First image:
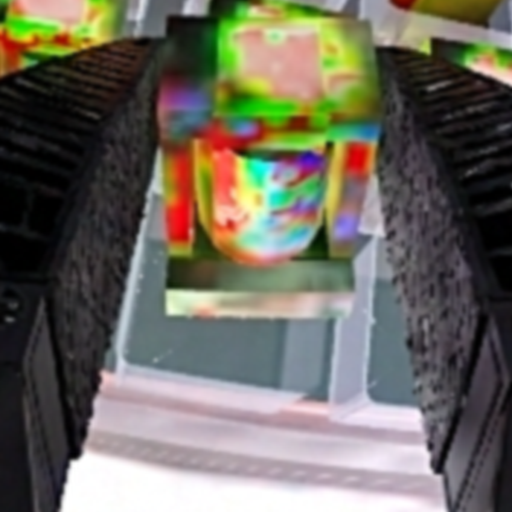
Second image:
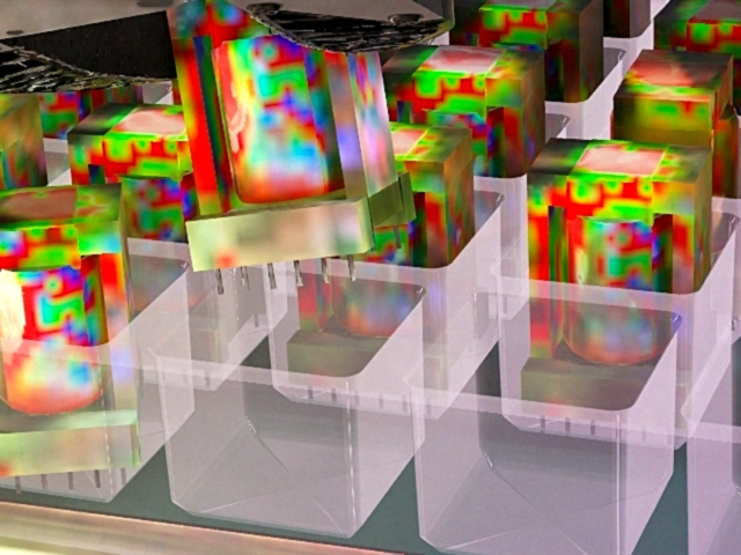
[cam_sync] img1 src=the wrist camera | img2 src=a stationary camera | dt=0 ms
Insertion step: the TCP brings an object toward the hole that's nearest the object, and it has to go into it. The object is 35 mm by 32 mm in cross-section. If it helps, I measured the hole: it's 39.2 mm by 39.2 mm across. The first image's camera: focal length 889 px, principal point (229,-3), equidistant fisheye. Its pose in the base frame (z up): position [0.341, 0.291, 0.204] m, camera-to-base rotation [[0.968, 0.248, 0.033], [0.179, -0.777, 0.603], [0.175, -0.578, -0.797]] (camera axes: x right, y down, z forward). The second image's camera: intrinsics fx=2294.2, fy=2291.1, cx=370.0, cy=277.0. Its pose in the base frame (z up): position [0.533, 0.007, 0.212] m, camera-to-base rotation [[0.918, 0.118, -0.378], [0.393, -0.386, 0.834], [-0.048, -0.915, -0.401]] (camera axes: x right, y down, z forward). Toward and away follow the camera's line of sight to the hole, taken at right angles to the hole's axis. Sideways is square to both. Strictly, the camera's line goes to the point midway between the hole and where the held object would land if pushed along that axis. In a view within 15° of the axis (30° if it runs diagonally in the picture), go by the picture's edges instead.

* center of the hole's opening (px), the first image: (233,284)
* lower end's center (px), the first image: (257,249)
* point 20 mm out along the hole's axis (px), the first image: (253,252)
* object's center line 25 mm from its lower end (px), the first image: (262,172)
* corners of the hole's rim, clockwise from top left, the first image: (149,174), (339,211), (322,397), (112,362)
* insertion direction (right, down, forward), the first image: [-0.18, 0.58, 0.80]
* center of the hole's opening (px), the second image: (290,319)
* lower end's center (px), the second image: (312,270)
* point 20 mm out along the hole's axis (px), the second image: (283,218)
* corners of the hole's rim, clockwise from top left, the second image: (142,353), (233,265), (430,286), (354,379)
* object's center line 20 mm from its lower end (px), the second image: (294,163)
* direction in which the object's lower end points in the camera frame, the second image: [0.15, 0.98, 0.16]
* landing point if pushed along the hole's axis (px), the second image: (314,308)
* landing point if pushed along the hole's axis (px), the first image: (249,261)
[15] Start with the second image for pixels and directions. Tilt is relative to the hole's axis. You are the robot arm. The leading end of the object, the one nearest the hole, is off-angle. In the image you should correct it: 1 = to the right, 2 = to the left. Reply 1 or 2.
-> 2
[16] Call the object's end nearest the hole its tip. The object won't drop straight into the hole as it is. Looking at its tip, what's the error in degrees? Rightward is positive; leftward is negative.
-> +5°
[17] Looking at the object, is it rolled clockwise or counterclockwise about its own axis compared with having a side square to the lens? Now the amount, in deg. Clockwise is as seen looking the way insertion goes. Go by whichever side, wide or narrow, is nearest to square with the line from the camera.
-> clockwise, 19°
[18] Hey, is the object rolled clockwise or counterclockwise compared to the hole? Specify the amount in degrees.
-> counterclockwise, 6°
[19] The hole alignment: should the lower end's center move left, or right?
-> left
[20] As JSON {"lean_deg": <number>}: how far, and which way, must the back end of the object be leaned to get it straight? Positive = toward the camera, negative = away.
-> {"lean_deg": 15}
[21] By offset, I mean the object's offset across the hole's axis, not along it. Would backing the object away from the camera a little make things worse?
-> Yes
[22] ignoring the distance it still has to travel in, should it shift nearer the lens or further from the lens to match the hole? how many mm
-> nearer the lens, 3.9 mm
